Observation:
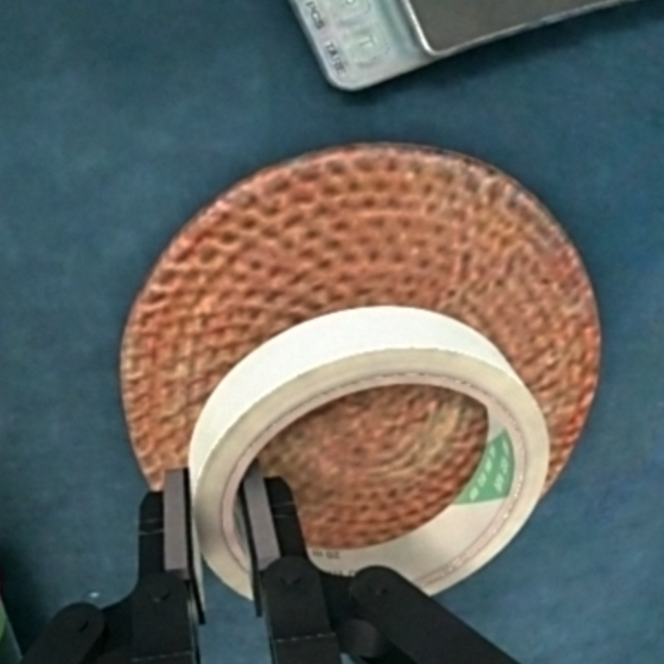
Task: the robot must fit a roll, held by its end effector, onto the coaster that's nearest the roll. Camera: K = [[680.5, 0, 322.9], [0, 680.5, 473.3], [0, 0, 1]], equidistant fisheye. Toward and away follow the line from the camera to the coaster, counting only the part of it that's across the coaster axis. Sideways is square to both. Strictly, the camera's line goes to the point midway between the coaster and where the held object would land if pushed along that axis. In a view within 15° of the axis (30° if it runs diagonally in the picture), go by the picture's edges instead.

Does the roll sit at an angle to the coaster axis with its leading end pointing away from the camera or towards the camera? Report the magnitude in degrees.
9.2° towards
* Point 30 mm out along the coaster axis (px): (401, 447)
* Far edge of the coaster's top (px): (445, 568)
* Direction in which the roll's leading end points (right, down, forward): [-0.19, -0.65, 0.73]
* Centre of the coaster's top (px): (379, 399)
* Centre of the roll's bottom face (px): (362, 457)
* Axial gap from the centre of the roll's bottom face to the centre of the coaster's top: 26.1 mm
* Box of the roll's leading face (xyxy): [188, 305, 521, 570]
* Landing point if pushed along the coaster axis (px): (347, 415)
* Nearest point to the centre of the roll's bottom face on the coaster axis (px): (398, 440)
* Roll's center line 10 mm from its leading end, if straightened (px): (369, 476)
